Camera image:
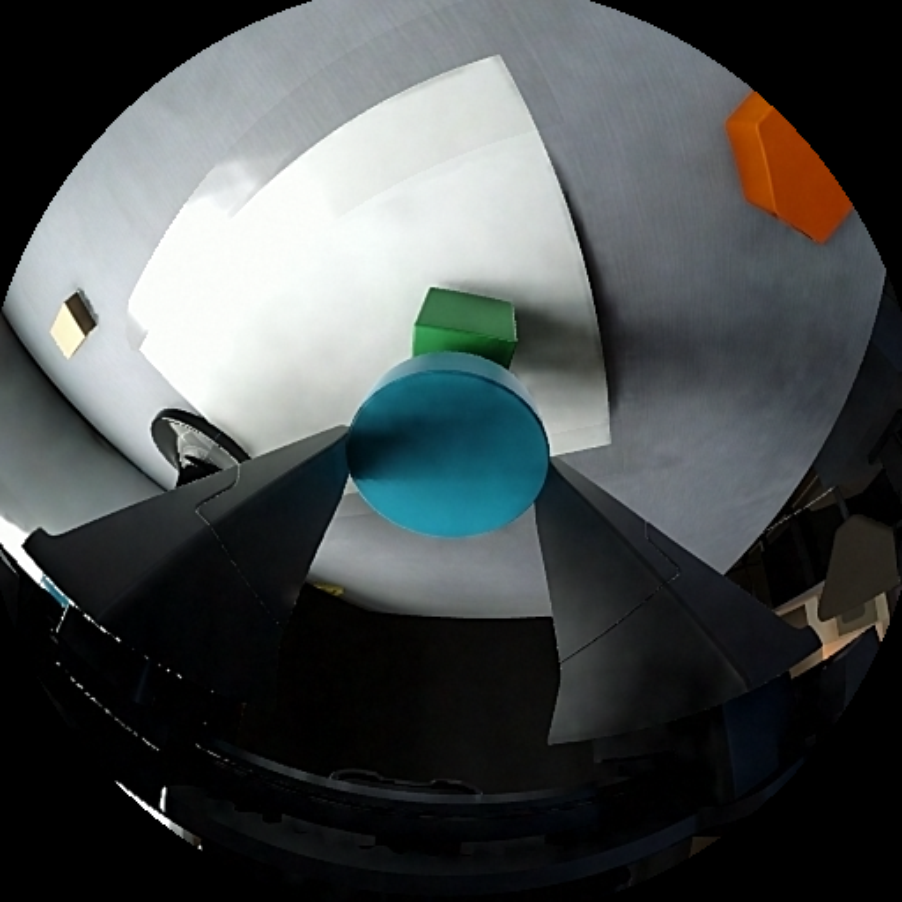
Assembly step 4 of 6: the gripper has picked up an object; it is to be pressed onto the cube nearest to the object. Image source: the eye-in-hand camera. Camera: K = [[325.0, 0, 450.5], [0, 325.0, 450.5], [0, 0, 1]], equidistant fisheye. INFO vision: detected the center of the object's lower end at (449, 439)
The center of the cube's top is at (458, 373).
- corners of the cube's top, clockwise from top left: (412, 323), (519, 342), (495, 415), (407, 401)
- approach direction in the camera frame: [0.10, -0.78, 0.62]
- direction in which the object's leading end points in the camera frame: [0.05, -0.57, 0.82]
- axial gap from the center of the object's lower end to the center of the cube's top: 12.1 mm
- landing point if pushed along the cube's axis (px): (453, 409)
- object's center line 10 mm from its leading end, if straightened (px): (445, 468)
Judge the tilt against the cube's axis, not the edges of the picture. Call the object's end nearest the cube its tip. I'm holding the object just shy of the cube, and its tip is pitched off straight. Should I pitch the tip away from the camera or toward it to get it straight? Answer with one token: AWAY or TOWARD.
TOWARD
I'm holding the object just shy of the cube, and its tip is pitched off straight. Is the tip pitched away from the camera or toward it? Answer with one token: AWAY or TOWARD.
AWAY
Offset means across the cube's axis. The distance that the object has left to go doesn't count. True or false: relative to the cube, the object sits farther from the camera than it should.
True
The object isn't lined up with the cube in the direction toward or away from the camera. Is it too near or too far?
Too far
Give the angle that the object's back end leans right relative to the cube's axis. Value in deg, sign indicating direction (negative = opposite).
+1
